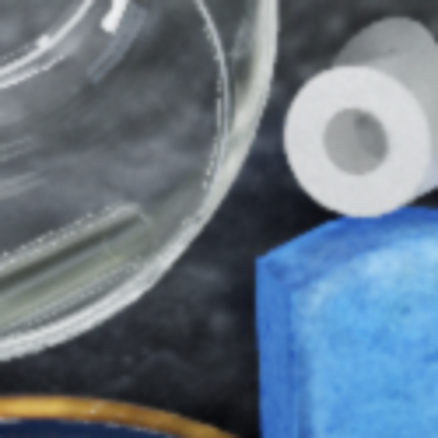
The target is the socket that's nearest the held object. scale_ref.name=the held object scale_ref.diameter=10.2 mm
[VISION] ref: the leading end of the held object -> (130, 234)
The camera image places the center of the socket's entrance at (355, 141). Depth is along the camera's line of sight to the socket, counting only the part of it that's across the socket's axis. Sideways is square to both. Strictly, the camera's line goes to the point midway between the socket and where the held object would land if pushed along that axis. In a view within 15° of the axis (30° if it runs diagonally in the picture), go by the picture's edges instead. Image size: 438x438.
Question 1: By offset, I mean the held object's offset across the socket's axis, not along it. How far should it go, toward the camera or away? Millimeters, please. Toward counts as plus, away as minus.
+1.8 mm
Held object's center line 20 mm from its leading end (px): (68, 264)
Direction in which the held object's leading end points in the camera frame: [0.52, -0.12, 0.85]
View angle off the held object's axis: 30 degrees
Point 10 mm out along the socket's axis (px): (337, 148)
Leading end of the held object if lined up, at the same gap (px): (140, 230)
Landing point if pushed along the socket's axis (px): (347, 144)
